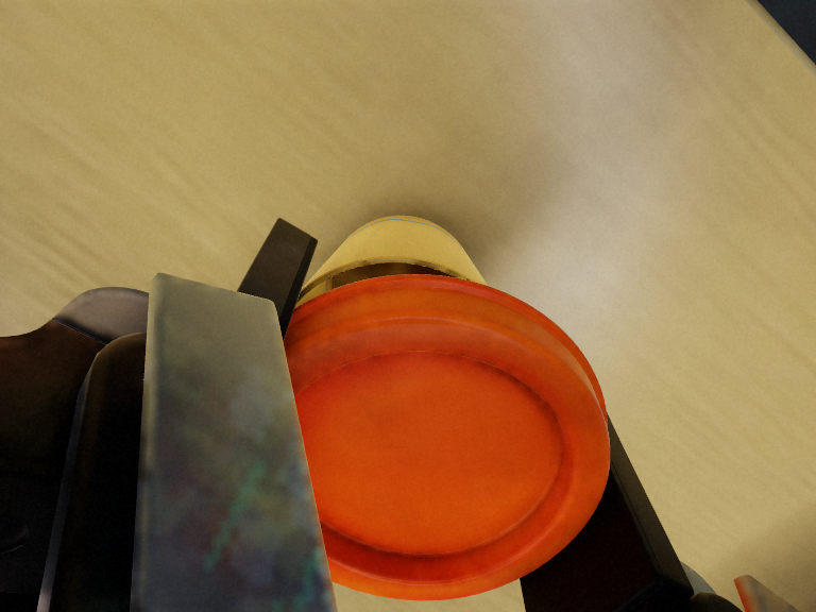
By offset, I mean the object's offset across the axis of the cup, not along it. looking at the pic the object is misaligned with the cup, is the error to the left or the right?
to the right
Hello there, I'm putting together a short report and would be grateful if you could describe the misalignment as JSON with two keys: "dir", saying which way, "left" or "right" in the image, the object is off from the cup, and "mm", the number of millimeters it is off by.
{"dir": "right", "mm": 2.0}
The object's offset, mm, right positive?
2.0 mm
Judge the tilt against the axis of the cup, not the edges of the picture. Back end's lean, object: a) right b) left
b
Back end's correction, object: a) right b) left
a
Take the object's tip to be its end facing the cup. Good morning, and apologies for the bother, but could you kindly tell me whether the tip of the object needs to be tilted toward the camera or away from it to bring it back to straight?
Away
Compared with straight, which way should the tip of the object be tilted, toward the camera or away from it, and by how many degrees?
Away from the camera, 12°
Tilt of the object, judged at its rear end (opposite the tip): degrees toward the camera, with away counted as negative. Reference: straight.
-12°
